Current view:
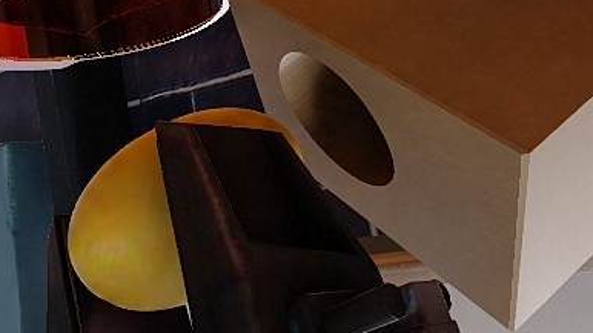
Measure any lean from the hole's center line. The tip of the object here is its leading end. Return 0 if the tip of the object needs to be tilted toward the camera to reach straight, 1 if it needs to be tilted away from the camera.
0

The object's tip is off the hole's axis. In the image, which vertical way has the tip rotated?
Down

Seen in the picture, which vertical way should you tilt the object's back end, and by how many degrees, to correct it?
Down, 5°

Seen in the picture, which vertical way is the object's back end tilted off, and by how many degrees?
Up, 5°

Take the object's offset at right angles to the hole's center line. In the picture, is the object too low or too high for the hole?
It's too high in the picture.

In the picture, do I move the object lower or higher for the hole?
Move it lower in the picture.
